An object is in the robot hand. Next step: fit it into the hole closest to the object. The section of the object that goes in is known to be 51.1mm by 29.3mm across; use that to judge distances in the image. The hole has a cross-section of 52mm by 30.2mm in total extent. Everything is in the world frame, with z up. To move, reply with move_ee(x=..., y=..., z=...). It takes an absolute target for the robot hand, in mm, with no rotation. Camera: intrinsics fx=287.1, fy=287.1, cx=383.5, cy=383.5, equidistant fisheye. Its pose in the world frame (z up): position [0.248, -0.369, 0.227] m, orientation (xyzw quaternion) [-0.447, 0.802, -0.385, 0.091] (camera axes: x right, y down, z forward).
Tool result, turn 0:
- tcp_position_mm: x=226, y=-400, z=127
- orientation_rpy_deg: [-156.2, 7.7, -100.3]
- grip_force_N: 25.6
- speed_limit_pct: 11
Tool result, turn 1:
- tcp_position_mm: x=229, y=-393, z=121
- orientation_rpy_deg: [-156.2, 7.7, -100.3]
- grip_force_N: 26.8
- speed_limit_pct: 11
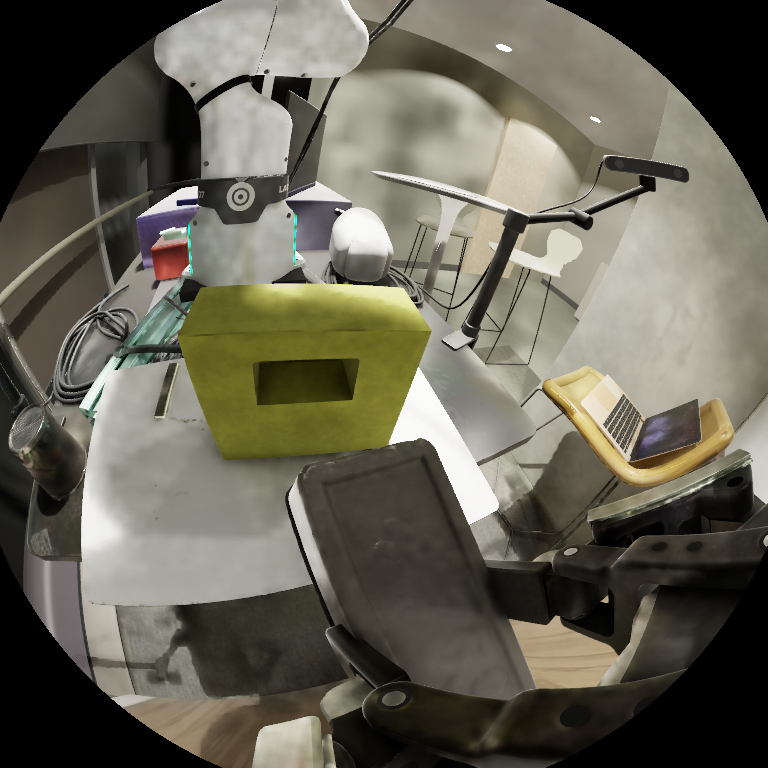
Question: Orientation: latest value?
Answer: [-156.2, 7.7, -100.3]

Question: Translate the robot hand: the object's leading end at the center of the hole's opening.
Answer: move_ee(x=283, y=-401, z=108)
